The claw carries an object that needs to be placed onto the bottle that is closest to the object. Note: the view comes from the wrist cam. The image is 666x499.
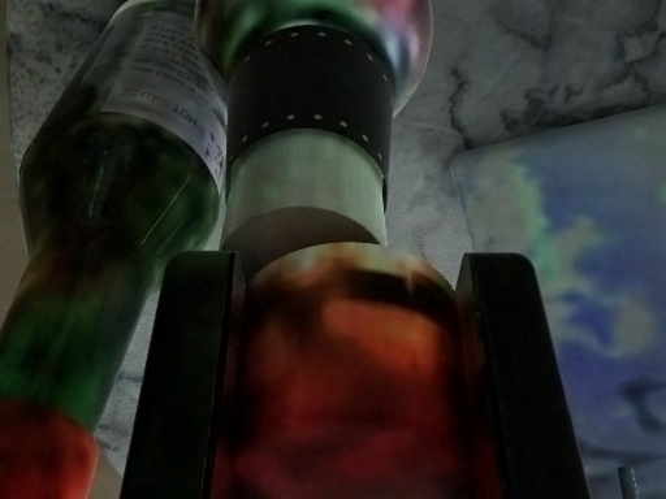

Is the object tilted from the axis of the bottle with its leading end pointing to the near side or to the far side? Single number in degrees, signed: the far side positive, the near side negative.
-6
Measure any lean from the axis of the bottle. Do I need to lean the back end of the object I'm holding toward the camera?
Yes.
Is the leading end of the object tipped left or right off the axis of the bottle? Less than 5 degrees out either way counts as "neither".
neither
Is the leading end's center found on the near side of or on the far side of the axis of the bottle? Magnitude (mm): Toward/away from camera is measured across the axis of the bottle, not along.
0 mm
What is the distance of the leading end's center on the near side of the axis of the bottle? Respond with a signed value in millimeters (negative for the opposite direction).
0
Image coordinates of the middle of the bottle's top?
[302, 278]
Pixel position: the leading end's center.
[348, 320]
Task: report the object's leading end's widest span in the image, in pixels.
223
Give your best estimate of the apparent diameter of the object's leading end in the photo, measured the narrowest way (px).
144
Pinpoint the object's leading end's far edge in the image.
[345, 385]
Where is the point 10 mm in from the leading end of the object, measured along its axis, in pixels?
[348, 394]
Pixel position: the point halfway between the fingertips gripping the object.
[347, 300]
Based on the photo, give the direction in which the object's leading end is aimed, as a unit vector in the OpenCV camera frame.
[0.01, -0.70, 0.72]
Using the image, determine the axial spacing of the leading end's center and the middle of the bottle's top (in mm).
8
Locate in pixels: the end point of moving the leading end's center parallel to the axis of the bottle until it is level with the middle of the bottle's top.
[347, 275]
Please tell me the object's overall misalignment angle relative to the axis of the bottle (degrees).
6
